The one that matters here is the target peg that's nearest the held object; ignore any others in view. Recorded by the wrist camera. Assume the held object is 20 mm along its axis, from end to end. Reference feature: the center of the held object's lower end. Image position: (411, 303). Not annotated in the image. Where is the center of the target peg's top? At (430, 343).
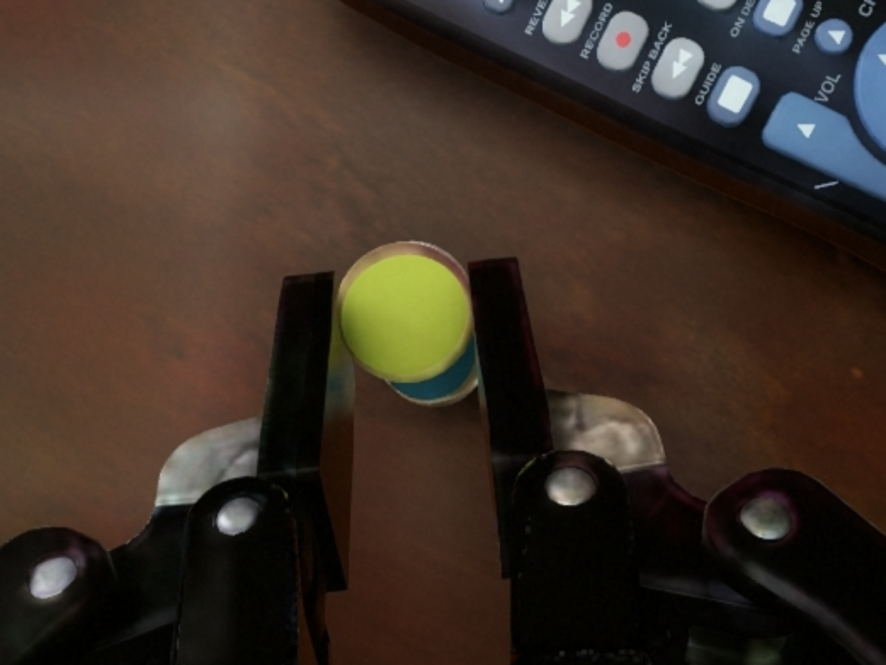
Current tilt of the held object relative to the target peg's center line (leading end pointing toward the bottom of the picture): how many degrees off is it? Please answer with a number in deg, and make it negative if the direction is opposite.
-11
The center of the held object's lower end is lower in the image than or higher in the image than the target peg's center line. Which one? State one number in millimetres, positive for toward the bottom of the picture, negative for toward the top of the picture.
-5
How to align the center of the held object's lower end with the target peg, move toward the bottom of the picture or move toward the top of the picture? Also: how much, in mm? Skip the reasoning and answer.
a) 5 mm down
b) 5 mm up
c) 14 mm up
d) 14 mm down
a
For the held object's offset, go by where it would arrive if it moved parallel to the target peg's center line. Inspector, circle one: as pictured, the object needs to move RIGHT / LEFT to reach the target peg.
Right
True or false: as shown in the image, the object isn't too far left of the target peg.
False
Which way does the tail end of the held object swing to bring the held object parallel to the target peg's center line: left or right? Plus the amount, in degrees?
0°
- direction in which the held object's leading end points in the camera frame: [0.04, -0.05, 1.00]
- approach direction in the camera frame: [0.04, 0.14, 0.99]
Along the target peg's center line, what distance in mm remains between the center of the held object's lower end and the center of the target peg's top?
Can't tell exactly when looking along the axis: probably 1 to 20 mm. A look from the side would settle it.
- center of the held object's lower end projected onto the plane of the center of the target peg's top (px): (415, 313)
